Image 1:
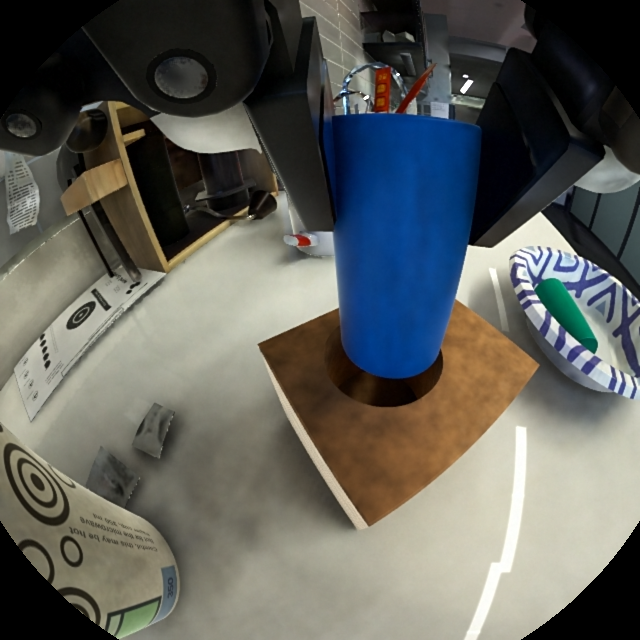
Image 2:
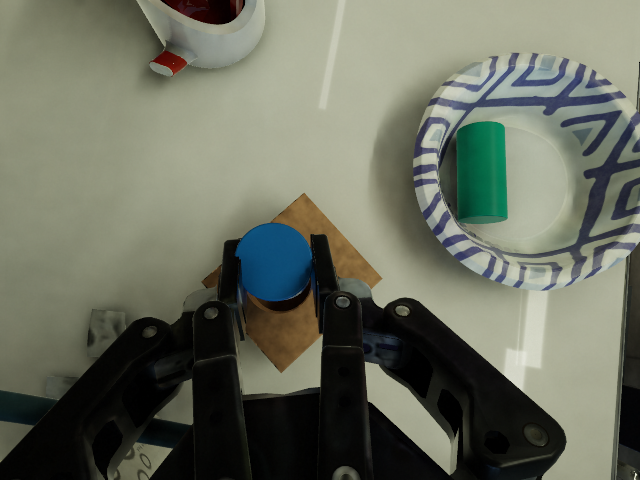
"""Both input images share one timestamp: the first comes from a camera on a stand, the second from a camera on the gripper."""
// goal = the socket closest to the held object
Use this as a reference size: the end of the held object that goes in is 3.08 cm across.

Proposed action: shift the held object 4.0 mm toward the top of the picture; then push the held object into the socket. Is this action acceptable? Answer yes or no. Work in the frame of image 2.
No. That move goes the wrong way. Move the held object 4.0 mm toward the bottom of the picture. Then slide it straight in.
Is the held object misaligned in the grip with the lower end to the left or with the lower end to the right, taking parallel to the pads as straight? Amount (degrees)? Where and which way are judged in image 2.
Right, 2 degrees
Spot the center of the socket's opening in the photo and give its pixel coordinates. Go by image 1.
(384, 352)
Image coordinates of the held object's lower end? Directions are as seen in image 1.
(390, 338)
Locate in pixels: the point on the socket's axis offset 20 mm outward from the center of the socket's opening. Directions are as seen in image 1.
(390, 300)
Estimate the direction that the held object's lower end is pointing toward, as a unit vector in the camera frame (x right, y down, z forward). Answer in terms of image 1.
[0.09, 0.74, 0.67]
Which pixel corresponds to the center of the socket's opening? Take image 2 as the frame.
(278, 278)
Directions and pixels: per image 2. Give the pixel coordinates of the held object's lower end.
(281, 270)
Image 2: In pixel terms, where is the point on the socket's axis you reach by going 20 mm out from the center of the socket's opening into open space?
(277, 276)
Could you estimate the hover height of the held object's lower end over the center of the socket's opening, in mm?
2.3 mm
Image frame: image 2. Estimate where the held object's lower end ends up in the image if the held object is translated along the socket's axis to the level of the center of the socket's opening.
(282, 270)
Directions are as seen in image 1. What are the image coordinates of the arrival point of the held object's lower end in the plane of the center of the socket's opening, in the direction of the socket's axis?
(390, 343)
